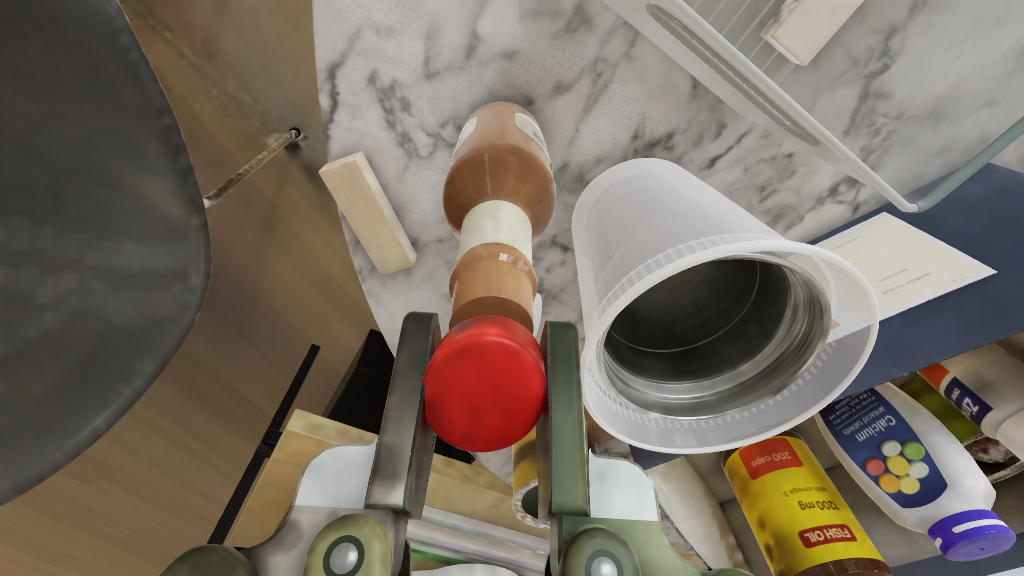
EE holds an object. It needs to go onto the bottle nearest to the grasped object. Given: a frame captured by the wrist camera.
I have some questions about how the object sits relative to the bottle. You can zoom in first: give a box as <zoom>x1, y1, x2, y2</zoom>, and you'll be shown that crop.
<zoom>330, 220, 590, 480</zoom>
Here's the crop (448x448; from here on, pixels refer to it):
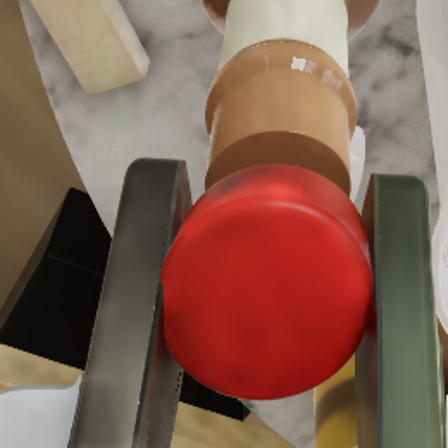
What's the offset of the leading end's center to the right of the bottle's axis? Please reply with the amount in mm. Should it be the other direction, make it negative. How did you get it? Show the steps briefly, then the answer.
Leading end at [272, 258], bottle at [278, 190]
Gap along the axis ≈ 19.8 mm
Pushed straight on, it lands at [274, 161]
Its miss has a component of 4.0 px to the left
Scale that way ≈ 6.66 px/mm
Offset = 4.0 / 6.66 = 0.6 mm
=> -0.6
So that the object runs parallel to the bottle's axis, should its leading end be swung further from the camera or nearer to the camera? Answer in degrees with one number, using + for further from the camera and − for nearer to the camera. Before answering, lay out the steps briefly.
If it were straight, the object would be seen about 46° from end-on
It's seen about 26° from end-on
Its rear end leans 46 - 26 = 20° nearer to the camera, so its leading end points further from the camera
=> -20
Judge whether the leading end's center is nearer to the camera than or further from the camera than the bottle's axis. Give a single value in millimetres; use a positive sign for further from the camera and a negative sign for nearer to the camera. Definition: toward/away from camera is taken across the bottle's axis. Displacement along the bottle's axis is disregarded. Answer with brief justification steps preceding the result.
Leading end at [272, 258], bottle at [278, 190]
Gap along the axis ≈ 19.8 mm
Pushed straight on, it lands at [274, 161]
Its miss has a component of 29.3 px nearer to the camera
Scale that way ≈ 5.17 px/mm
Offset = 29.3 / 5.17 = 5.7 mm
=> -5.7
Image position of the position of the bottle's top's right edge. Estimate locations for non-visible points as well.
[352, 191]
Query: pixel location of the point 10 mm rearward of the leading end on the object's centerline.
[270, 297]
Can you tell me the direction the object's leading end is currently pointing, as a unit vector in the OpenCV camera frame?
[-0.03, -0.26, 0.97]
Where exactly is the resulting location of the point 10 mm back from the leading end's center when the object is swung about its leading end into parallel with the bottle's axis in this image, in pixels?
[270, 321]
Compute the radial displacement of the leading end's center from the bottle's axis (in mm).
5.7 mm
